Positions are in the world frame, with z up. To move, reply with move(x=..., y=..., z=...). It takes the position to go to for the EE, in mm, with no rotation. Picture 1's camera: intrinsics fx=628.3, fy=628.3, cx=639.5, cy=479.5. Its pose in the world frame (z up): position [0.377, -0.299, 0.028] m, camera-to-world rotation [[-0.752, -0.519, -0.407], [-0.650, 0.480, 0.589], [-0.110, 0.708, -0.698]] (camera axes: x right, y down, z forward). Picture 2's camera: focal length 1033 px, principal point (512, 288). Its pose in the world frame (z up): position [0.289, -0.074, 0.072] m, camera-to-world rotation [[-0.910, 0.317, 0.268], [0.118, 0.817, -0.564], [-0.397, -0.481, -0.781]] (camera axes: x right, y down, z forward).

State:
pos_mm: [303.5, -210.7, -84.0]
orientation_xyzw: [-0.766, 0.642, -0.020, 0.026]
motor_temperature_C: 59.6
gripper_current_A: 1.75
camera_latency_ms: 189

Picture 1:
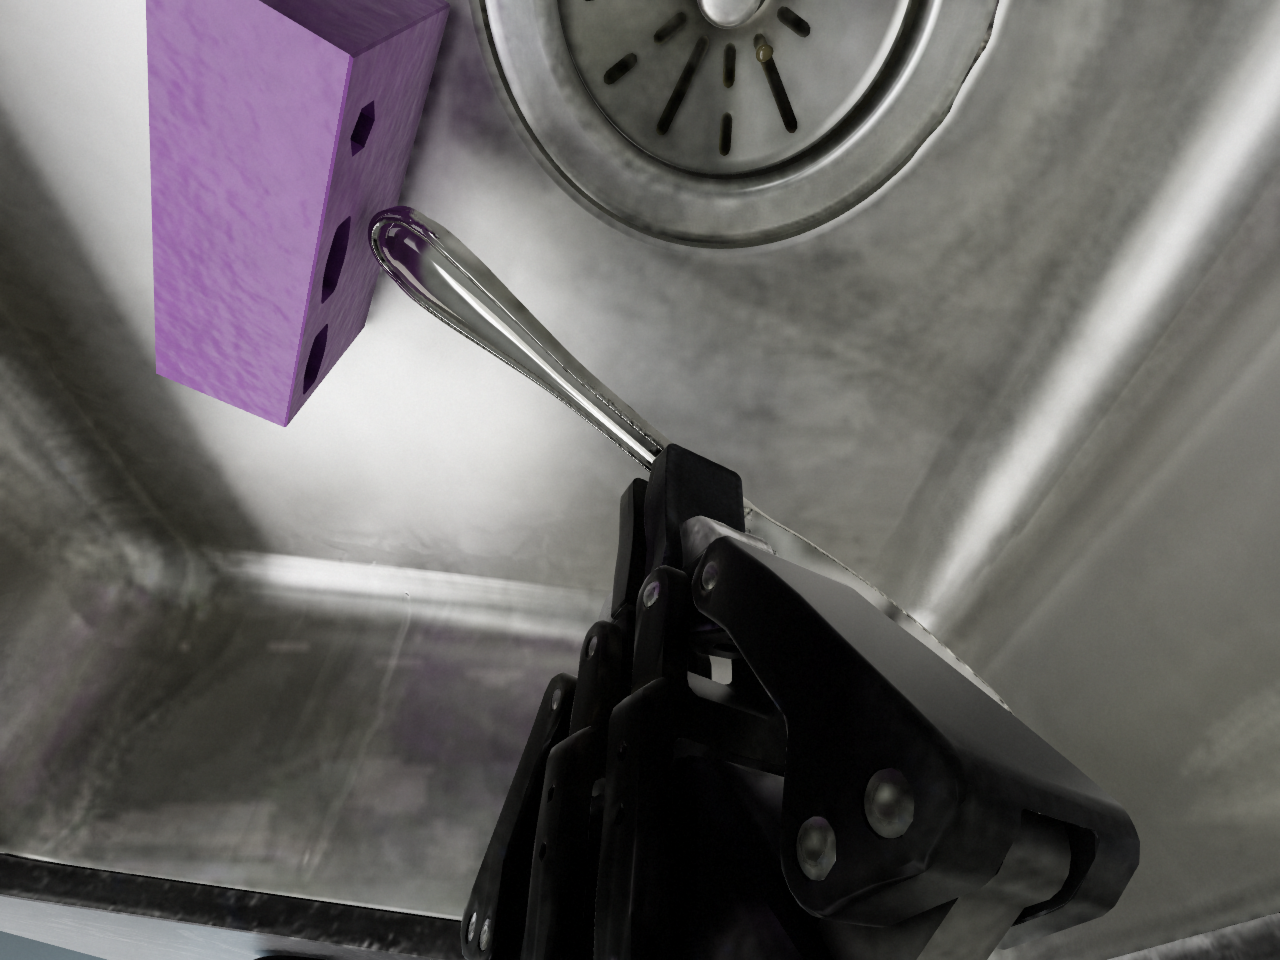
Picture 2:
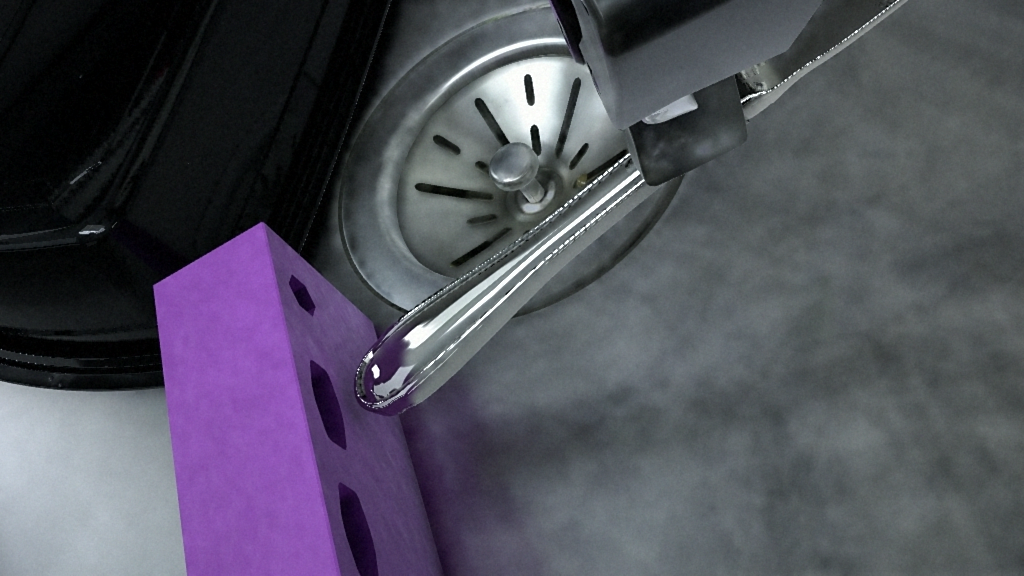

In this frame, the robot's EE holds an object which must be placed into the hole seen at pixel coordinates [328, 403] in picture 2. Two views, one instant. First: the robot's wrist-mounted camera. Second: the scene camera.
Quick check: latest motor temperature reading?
59.6 C
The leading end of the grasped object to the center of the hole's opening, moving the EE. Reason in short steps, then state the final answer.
Now at [303.5, -210.7, -84.0]
Move by [1.6, 7.0, 13.2]
x: 303.5 + 1.6 = 305.1
y: -210.7 + 7.0 = -203.7
z: -84.0 + 13.2 = -70.8
=> move(x=305.1, y=-203.7, z=-70.8)
